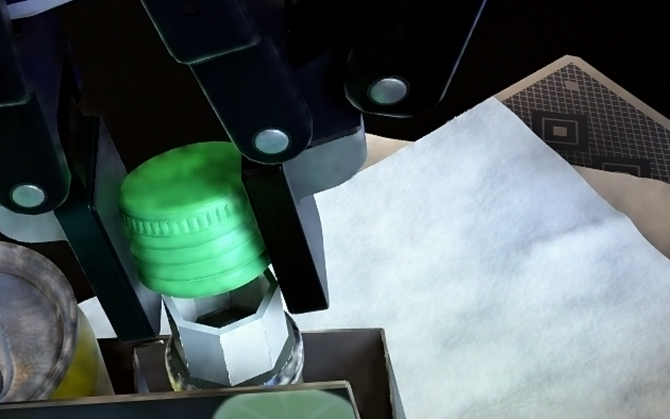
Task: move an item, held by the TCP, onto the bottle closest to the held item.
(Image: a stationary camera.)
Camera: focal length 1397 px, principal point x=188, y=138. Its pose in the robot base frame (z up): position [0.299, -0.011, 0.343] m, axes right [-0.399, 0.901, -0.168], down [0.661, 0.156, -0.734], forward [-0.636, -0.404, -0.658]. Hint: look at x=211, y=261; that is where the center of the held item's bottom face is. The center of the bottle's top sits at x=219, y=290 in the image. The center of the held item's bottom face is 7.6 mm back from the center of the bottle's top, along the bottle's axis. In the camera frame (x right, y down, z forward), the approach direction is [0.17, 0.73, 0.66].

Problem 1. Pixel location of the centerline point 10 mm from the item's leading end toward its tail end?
x=197, y=211
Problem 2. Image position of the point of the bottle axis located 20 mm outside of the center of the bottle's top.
x=201, y=209
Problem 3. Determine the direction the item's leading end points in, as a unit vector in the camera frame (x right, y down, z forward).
[0.25, 0.88, 0.41]
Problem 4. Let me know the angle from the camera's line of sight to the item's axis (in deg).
61
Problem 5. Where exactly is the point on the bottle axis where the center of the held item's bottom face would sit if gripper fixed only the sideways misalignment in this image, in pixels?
x=212, y=260
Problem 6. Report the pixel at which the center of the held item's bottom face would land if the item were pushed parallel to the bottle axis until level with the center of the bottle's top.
x=218, y=290
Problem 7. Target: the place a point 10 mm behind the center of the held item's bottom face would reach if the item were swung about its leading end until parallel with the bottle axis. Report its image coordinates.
x=202, y=220
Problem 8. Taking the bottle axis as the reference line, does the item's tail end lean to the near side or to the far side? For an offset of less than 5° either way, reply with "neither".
far side
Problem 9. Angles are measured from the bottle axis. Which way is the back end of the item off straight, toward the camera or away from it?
Away from the camera, by 17°.
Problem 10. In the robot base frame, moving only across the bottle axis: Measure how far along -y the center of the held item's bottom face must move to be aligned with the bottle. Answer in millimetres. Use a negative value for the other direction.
0
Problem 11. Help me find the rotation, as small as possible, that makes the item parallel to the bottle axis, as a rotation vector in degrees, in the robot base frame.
[-12, 13, 0]
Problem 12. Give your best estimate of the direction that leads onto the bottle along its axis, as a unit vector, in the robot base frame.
[0.00, 0.00, -1.00]
